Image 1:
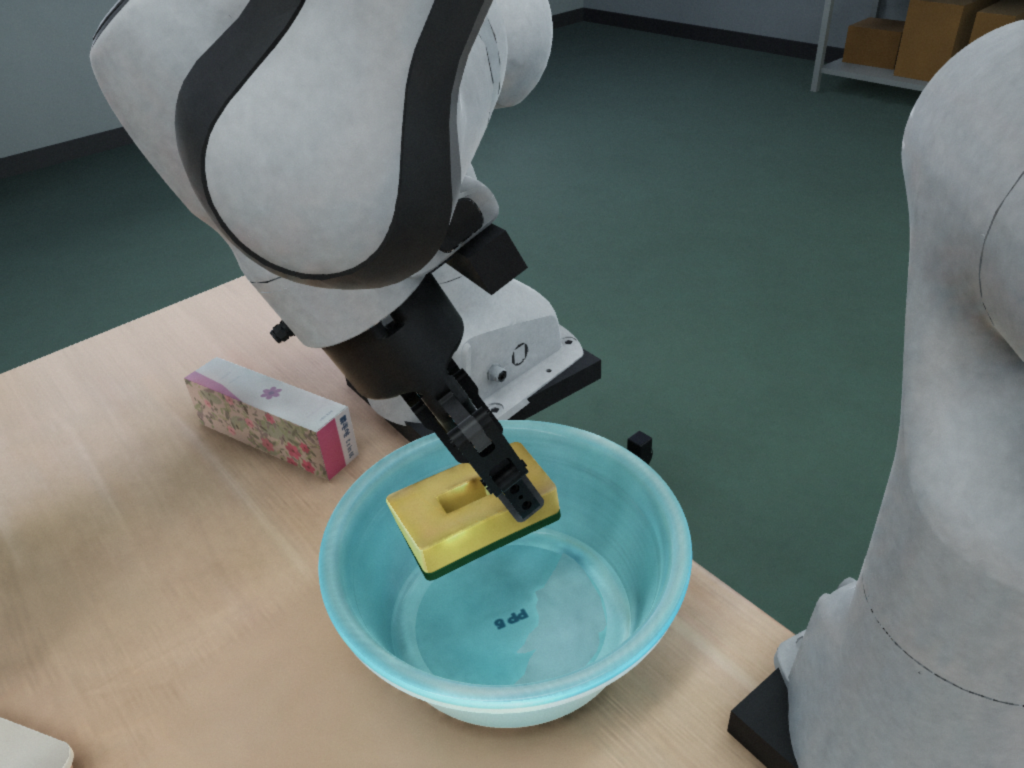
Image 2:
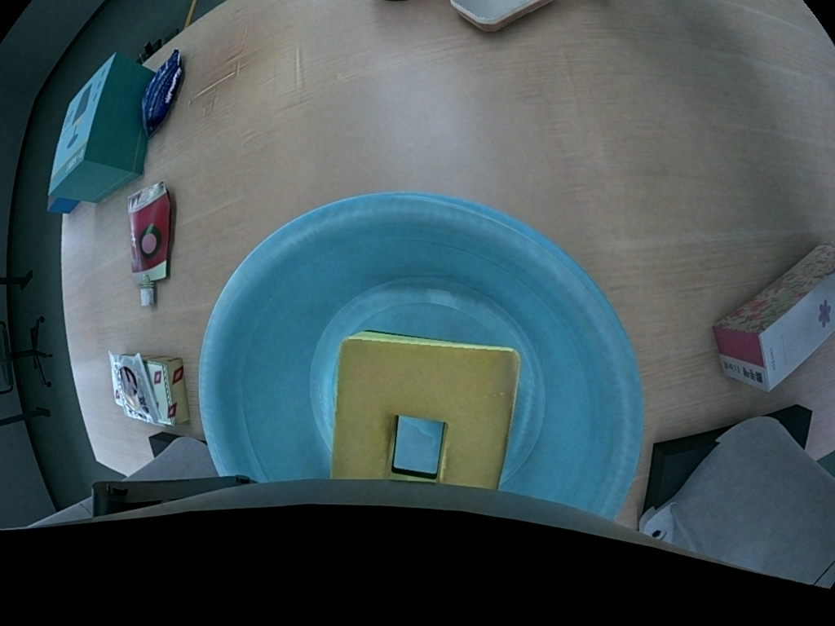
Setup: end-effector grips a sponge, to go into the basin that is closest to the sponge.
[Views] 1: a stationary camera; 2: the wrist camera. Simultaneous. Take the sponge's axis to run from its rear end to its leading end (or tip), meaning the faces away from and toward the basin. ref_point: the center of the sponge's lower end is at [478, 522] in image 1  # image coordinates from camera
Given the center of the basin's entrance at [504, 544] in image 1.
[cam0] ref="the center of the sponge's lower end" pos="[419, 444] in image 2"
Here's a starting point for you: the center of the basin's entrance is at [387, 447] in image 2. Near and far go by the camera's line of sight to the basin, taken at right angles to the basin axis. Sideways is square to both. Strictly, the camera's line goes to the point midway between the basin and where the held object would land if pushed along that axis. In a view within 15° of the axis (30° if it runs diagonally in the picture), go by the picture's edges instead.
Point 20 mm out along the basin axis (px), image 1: [502, 523]
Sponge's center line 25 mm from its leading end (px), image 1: [470, 494]
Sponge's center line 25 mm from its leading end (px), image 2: [413, 467]
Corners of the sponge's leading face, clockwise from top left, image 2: [359, 328], [506, 346], [471, 537], [344, 518]
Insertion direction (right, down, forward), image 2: [0.23, -0.06, 0.97]
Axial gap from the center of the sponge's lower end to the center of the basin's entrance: 10.1 mm
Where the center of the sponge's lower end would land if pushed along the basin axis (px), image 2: [423, 435]
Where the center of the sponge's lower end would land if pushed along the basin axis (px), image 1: [480, 533]

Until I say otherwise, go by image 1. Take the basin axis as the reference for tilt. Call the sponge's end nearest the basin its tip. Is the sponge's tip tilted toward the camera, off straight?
Yes.

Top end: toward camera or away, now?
away

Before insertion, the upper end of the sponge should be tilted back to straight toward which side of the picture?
Right

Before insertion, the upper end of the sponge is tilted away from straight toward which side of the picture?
Left

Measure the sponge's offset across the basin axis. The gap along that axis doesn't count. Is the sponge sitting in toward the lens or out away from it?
out

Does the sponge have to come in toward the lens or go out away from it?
in

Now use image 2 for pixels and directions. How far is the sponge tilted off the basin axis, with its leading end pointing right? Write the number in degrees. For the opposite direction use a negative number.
-5
